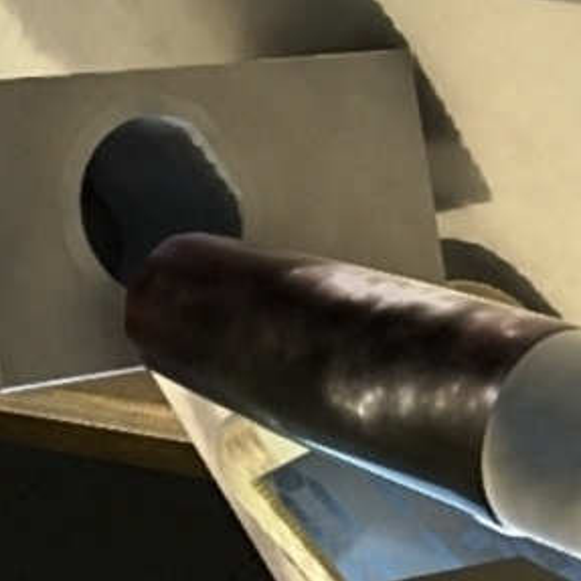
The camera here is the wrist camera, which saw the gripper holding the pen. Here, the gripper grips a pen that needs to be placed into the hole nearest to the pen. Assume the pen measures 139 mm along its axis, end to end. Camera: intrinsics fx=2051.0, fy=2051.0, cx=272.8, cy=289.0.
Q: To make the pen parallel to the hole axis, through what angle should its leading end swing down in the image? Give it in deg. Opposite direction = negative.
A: 19

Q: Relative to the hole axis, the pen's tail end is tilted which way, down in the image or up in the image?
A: down

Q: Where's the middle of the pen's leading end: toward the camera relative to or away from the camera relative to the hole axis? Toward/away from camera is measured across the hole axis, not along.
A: toward

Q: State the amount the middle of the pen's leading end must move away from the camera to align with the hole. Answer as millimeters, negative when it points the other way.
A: 4.8

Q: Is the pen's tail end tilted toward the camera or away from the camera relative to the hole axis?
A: away
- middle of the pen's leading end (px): [178, 303]
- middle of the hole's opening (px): [164, 207]
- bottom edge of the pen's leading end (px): [180, 374]
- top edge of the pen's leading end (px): [177, 231]
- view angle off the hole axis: 30 degrees
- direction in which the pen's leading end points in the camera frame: [-0.66, -0.21, 0.73]
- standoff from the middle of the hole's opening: 6.8 mm
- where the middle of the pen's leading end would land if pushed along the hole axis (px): [147, 309]
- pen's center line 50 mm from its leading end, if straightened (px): [468, 250]
